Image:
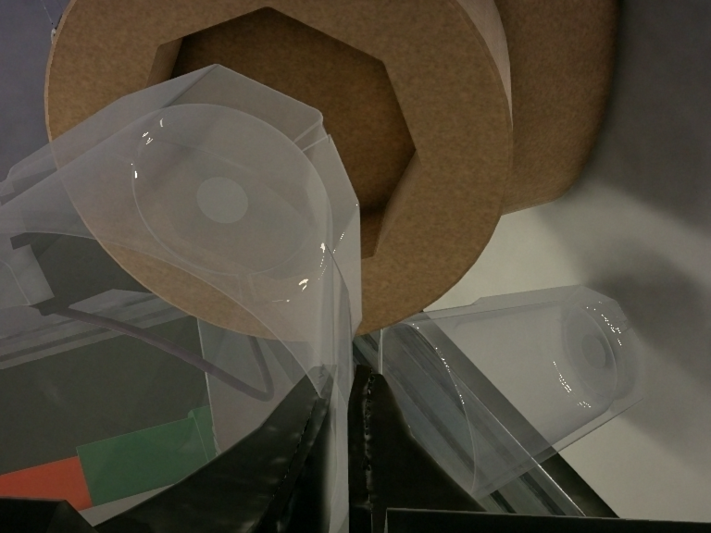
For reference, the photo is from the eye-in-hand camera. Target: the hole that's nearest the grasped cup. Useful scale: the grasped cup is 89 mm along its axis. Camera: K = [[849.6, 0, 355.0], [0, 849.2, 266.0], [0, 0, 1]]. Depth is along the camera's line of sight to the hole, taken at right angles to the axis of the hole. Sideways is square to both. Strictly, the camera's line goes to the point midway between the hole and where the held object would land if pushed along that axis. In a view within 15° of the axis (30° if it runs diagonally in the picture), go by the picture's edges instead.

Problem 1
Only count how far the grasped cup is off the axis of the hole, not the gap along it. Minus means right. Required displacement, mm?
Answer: -6.1 mm
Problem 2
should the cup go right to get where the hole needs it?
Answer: yes
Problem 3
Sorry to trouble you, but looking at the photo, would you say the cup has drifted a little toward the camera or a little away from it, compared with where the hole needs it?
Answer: away
